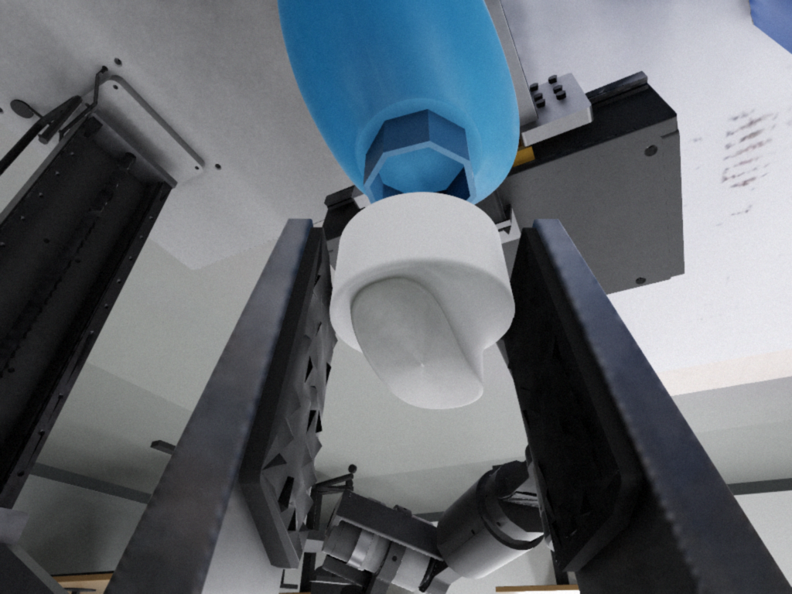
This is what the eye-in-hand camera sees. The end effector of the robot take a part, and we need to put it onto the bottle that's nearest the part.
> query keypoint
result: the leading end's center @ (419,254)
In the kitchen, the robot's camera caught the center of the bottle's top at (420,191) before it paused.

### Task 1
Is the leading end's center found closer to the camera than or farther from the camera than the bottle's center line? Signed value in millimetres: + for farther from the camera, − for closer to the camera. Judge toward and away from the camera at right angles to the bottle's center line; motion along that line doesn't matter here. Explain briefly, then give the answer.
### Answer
Leading end at (419,254), bottle at (420,191)
Gap along the axis ≈ 22.8 mm
Pushed straight on, it lands at (417,181)
Its miss has a component of 10.4 px closer to the camera
Scale that way ≈ 3.5 px/mm
Offset = 10.4 / 3.5 = 3.0 mm
Final answer: -3.0
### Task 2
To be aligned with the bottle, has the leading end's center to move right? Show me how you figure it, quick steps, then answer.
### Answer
Leading end at (419,254), bottle at (420,191)
Gap along the axis ≈ 22.8 mm
Pushed straight on, it lands at (417,181)
Its miss has a component of 3.0 px left
Scale that way ≈ 4.34 px/mm
Offset = 3.0 / 4.34 = 0.7 mm
Final answer: Yes
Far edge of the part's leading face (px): (421,300)
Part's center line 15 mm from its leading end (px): (421,318)
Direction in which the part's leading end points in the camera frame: [0.01, -0.81, 0.59]
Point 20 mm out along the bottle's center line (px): (422,254)
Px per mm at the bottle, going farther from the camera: 3.4
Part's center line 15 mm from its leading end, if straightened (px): (421,316)
